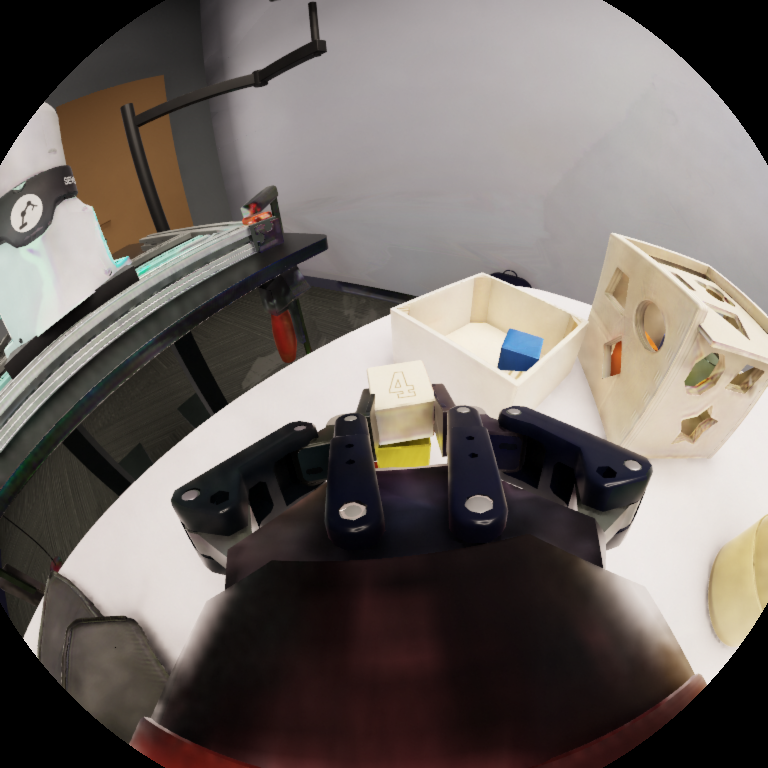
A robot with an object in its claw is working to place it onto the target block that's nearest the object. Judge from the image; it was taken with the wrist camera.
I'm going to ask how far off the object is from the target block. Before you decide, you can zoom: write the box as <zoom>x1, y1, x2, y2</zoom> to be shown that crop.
<zoom>340, 360, 450, 470</zoom>
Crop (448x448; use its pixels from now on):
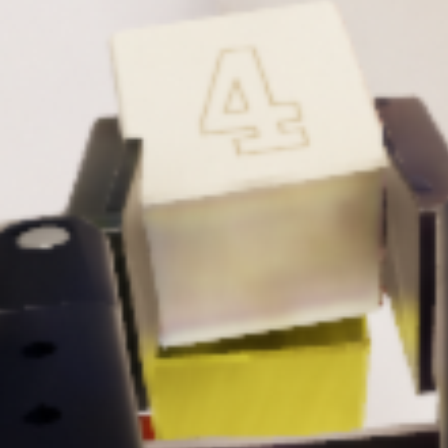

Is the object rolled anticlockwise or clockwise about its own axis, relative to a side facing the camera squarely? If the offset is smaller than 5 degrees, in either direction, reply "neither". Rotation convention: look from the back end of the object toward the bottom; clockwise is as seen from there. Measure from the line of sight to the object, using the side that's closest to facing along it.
anticlockwise

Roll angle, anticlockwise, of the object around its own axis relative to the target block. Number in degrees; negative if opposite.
6

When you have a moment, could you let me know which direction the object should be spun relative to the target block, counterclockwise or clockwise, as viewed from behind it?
Clockwise

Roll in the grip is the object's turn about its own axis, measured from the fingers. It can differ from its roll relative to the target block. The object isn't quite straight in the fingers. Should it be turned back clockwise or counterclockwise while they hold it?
It should be turned back clockwise, 7 degrees.

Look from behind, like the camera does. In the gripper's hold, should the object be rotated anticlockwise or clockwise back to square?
It should be rotated clockwise by 7 degrees.
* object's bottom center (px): (252, 245)
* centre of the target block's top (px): (249, 266)
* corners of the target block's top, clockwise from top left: (139, 192), (346, 178), (373, 348), (140, 365)
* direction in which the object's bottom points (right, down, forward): [0.09, 0.72, 0.69]
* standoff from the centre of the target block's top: 4.7 mm
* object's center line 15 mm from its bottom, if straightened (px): (248, 168)
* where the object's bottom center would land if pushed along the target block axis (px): (253, 267)
